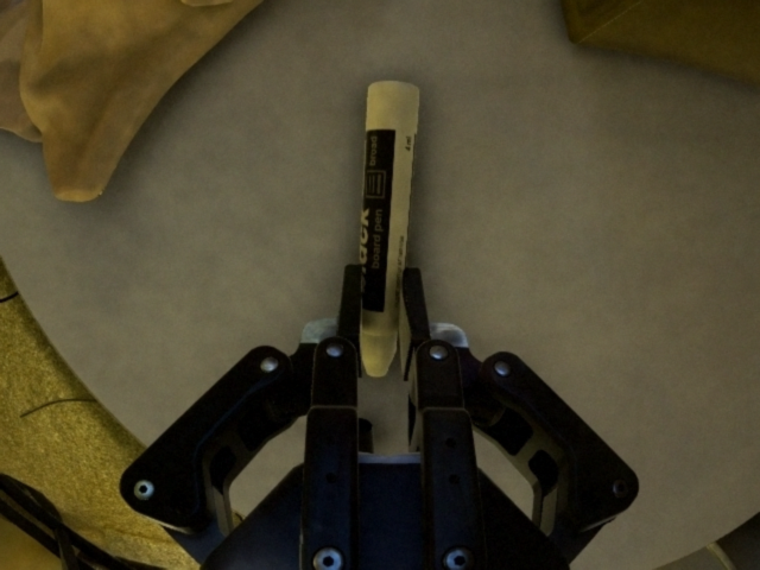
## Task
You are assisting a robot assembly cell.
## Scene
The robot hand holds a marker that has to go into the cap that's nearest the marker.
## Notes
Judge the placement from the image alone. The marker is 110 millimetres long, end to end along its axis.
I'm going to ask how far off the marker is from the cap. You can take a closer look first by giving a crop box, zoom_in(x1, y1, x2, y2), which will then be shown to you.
zoom_in(240, 260, 510, 530)
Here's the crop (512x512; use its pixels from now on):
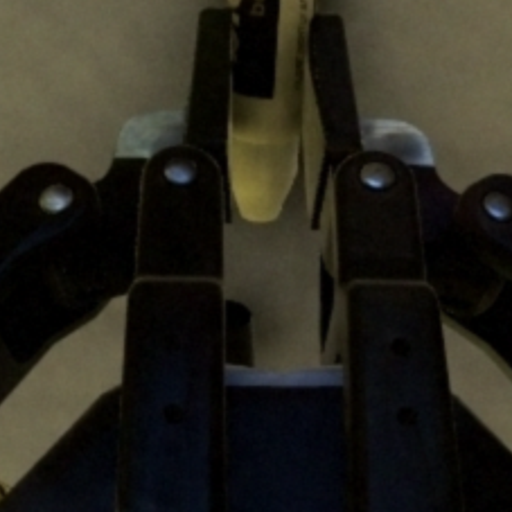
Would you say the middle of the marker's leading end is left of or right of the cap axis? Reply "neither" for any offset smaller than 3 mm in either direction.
right
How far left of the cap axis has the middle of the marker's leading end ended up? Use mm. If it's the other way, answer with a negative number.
-8.3
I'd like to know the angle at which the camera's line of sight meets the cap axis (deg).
56°
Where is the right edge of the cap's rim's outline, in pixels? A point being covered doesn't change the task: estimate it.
x=251, y=317
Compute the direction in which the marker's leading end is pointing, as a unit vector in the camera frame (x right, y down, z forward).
[-0.06, 0.97, 0.24]
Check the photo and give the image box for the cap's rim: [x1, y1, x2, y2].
[189, 300, 250, 334]
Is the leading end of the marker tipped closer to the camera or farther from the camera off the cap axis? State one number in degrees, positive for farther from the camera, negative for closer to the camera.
2
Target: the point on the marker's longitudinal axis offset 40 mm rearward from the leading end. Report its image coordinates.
x=270, y=29
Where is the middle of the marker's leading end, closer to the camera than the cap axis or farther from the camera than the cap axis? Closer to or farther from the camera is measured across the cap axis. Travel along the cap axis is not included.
closer
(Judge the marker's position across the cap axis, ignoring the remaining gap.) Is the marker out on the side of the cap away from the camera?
No
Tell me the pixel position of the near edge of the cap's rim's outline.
x=219, y=334
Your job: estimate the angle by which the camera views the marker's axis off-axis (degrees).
63°
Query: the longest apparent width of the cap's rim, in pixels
62 px
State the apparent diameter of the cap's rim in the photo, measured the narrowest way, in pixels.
33 px
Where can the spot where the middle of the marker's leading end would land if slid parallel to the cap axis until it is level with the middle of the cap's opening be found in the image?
x=256, y=323
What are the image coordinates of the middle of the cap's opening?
x=220, y=316
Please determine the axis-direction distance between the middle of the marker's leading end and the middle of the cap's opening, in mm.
28.5 mm
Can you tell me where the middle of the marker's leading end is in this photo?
x=259, y=213
